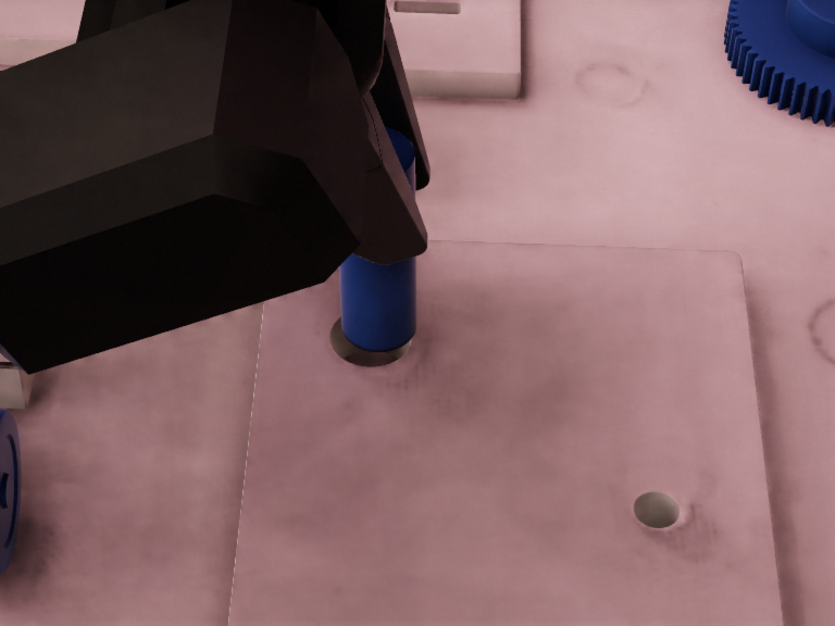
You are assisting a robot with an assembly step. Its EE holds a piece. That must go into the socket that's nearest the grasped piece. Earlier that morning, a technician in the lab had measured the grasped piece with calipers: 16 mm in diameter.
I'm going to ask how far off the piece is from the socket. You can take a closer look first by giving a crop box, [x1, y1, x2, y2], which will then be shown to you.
[290, 210, 470, 390]
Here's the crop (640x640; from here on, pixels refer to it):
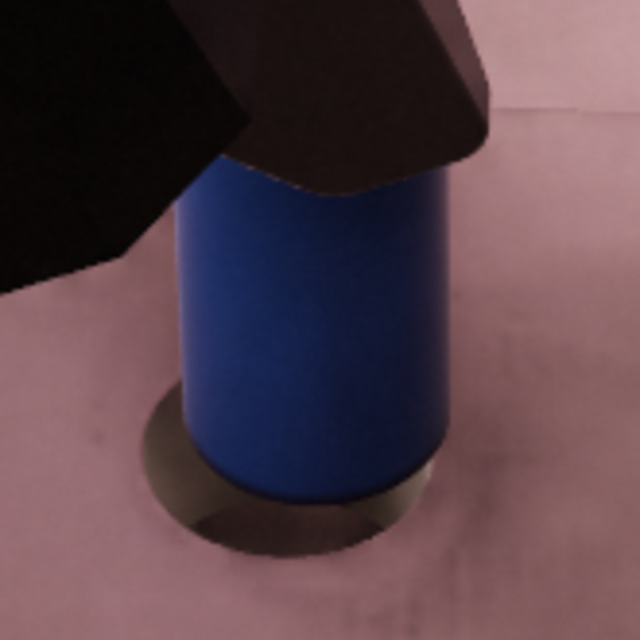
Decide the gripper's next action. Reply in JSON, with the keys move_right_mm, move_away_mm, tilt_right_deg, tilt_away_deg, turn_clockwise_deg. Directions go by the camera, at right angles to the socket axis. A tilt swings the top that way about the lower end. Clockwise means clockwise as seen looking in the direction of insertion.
{"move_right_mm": -1.8, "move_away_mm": 0.0, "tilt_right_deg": 2, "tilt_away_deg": 1, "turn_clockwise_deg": 0}
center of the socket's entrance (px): [287, 449]
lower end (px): [317, 413]
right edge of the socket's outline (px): [431, 451]
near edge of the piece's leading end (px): [317, 512]
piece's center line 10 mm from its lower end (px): [314, 298]
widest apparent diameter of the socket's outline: 287 px
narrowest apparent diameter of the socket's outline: 208 px
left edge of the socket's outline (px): [142, 448]
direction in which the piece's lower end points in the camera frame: [0.01, 0.68, 0.73]
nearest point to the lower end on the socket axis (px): [287, 412]
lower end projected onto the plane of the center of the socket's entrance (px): [317, 450]
